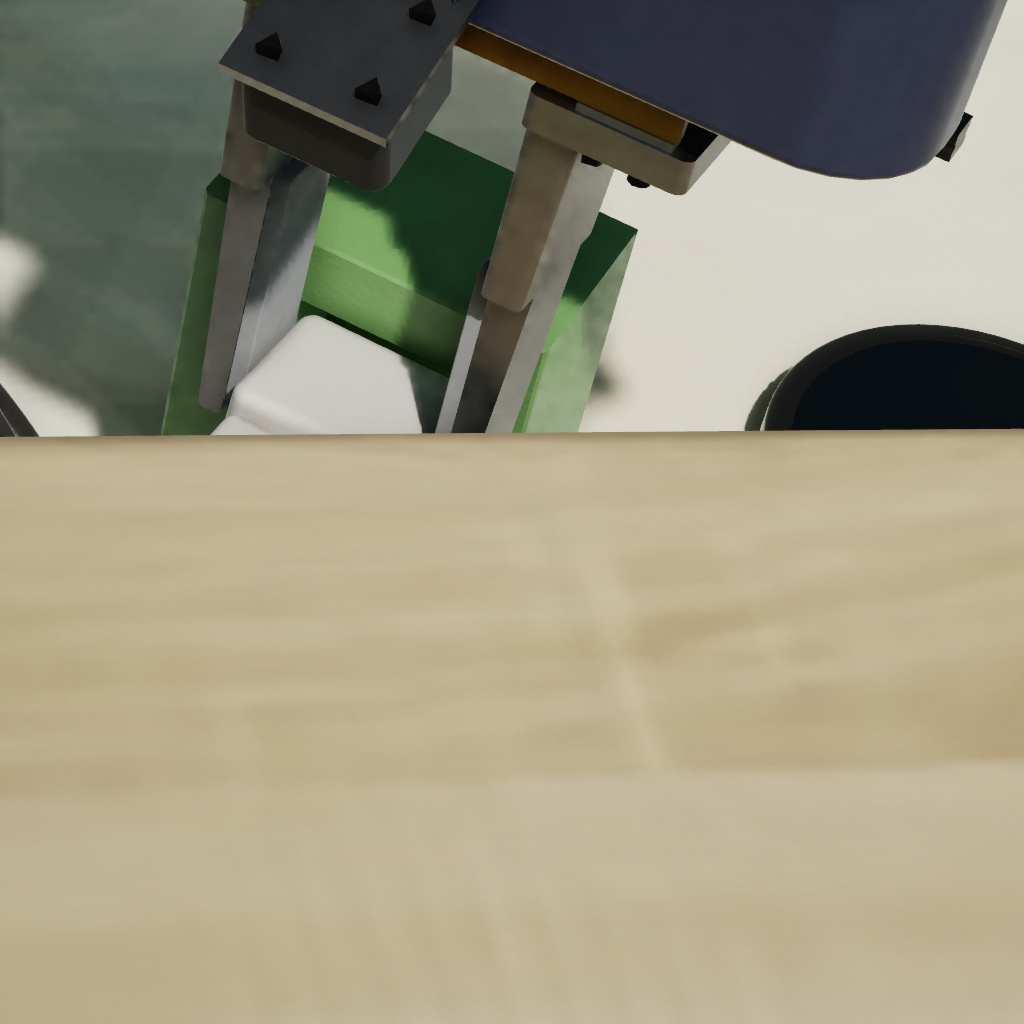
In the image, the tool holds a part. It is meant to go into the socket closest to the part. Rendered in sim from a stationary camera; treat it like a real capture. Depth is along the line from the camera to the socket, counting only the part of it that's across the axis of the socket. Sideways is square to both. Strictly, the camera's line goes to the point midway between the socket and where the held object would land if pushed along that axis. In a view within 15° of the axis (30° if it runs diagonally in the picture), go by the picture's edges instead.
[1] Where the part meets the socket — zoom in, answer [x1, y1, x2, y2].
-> [260, 190, 680, 610]
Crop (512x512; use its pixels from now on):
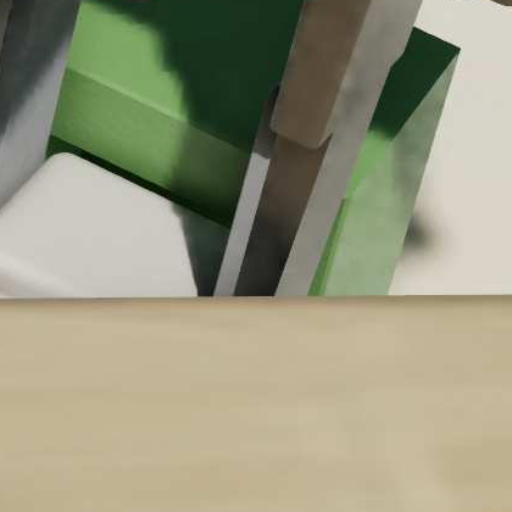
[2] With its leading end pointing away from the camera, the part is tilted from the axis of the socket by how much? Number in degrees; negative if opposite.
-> 6
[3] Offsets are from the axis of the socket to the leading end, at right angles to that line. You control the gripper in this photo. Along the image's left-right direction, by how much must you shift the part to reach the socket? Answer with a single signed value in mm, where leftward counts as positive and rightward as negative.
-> +1 mm
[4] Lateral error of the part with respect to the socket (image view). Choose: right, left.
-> Right
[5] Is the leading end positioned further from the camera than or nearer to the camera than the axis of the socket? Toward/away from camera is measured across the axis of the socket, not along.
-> Nearer
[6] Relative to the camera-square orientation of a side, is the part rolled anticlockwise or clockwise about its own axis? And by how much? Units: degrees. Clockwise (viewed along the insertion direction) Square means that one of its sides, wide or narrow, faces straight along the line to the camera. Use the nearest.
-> Anticlockwise, 19°
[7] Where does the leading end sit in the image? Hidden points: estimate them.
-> [144, 253]
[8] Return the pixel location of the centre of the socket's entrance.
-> [137, 248]
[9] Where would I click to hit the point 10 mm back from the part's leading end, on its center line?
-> [114, 288]
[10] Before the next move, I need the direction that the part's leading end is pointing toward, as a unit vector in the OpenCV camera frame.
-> [0.38, -0.51, 0.77]
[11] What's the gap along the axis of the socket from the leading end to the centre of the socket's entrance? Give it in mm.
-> 4 mm
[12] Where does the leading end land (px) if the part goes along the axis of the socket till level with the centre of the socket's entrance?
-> [155, 240]
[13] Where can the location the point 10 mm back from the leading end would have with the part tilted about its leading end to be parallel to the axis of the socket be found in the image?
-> [112, 294]
